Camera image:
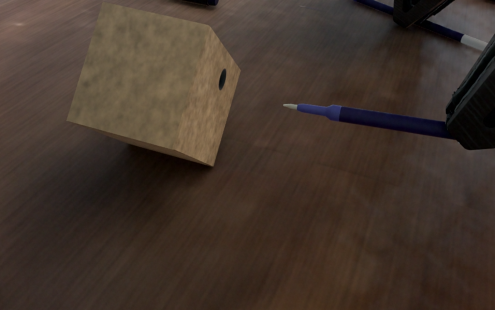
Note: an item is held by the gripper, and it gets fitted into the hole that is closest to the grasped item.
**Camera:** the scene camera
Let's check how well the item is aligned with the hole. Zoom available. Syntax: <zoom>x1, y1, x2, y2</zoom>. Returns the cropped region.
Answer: <zoom>160, 0, 370, 210</zoom>
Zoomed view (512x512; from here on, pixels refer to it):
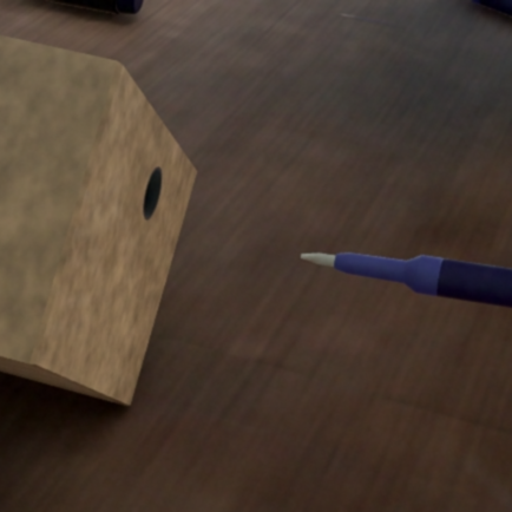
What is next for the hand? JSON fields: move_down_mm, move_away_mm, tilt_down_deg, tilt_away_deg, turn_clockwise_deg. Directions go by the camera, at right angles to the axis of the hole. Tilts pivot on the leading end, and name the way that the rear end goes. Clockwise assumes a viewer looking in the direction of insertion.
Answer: {"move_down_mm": -3.7, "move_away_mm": 0.6, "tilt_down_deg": 5, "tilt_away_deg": 3, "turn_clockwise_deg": 0}
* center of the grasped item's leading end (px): x=301, y=256
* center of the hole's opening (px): x=152, y=193
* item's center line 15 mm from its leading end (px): x=405, y=272
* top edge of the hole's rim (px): x=158, y=169
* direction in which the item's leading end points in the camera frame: [-0.95, -0.17, 0.26]
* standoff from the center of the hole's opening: 23.7 mm
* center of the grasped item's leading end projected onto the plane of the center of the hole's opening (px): x=145, y=218
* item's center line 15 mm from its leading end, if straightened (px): x=403, y=281
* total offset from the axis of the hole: 3.8 mm
